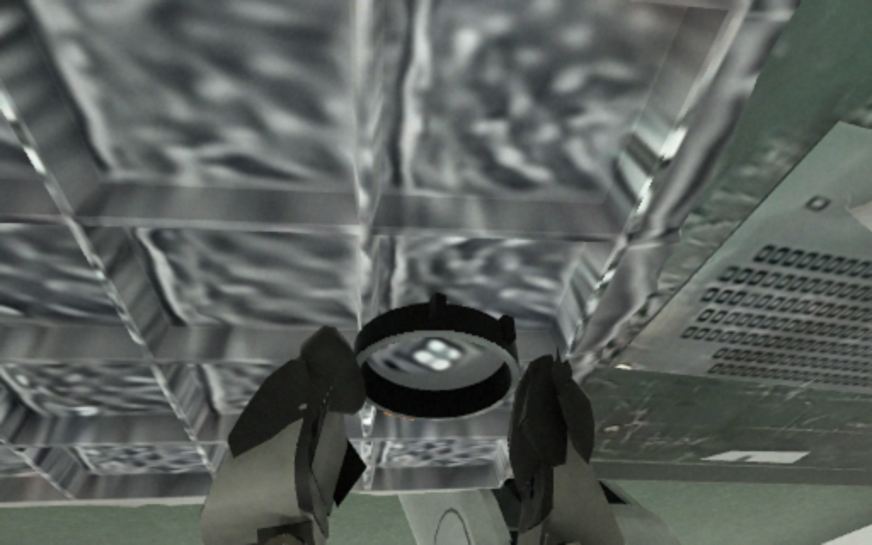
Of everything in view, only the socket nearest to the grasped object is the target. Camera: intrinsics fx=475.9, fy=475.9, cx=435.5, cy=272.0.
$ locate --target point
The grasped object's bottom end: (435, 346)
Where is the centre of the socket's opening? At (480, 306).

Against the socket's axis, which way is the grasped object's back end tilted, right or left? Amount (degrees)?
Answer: left, 4°

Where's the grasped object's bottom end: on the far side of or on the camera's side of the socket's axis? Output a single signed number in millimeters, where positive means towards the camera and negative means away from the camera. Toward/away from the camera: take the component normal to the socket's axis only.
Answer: -2.6

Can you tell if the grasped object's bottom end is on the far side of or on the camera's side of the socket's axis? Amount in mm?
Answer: far side, 2.6 mm

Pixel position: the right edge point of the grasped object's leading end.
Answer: (510, 342)

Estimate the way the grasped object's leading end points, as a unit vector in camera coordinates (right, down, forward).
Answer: [0.01, -0.72, 0.69]

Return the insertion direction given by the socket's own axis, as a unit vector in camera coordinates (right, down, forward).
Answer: [-0.07, -0.71, 0.70]

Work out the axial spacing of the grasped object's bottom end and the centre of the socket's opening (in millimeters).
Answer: 10.8 mm

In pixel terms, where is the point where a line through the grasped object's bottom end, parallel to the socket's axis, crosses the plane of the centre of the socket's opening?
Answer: (433, 317)

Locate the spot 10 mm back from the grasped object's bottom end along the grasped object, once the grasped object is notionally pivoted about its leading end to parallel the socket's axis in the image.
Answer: (437, 375)
